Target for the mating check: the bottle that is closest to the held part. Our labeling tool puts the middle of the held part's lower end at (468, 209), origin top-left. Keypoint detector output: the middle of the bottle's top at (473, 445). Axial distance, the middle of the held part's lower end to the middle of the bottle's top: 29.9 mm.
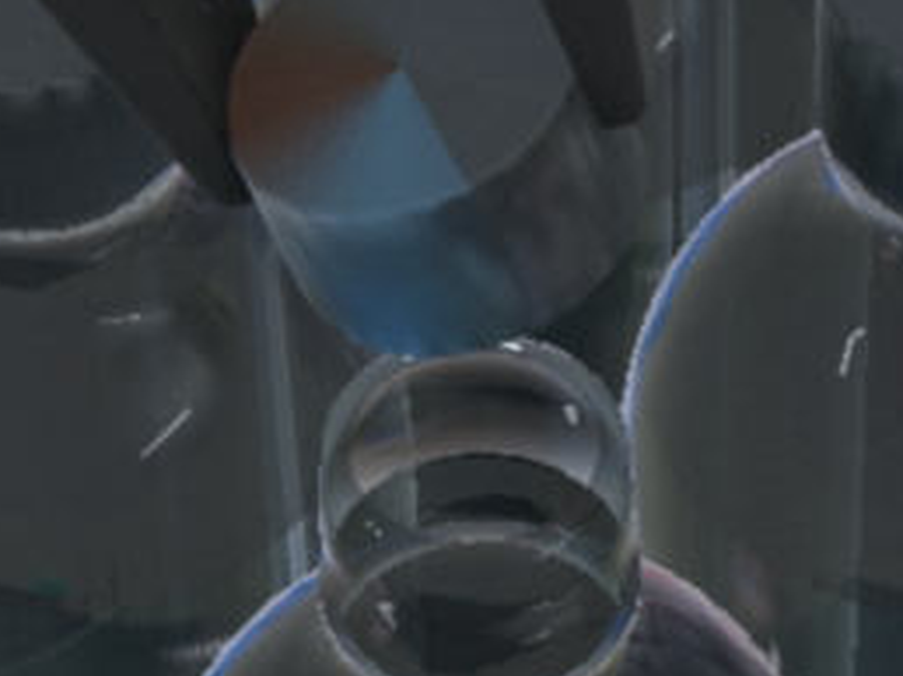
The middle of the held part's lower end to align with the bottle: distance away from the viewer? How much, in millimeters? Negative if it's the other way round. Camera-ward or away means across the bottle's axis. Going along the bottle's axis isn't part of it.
2
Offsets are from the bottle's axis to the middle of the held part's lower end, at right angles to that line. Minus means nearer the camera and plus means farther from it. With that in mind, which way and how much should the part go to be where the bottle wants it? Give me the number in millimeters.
+2 mm
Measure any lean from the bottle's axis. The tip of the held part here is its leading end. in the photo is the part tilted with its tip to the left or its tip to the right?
right
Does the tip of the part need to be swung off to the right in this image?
No.
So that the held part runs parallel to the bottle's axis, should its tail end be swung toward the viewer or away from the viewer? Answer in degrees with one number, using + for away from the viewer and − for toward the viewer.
3
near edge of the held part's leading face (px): (477, 352)
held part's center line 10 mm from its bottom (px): (429, 126)
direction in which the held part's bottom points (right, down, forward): [0.33, 0.57, 0.75]
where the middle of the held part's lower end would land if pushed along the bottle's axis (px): (478, 467)
